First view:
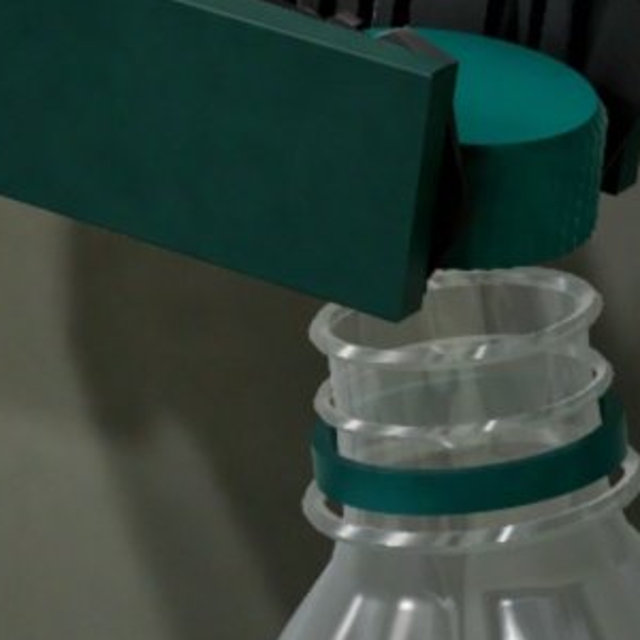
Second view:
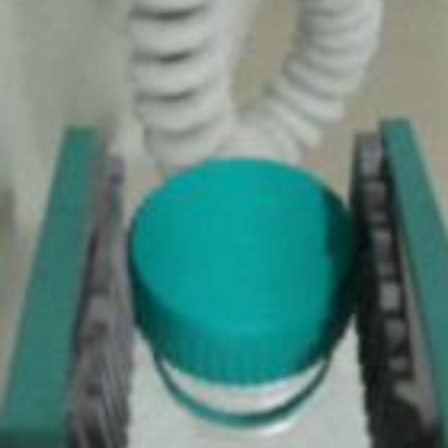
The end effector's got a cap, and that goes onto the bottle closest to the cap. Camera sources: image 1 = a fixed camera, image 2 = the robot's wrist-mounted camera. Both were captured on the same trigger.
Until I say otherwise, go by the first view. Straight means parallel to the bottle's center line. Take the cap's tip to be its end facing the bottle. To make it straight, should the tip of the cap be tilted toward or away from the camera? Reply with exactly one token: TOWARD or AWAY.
TOWARD
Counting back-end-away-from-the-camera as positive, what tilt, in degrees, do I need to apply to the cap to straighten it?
7.1 degrees
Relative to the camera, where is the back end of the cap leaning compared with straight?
Toward the camera
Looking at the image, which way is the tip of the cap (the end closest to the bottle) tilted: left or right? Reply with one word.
left
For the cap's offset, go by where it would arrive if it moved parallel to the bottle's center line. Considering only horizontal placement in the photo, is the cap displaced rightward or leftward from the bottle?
It's displaced leftward.
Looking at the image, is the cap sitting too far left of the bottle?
Yes
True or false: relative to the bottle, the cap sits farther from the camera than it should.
True
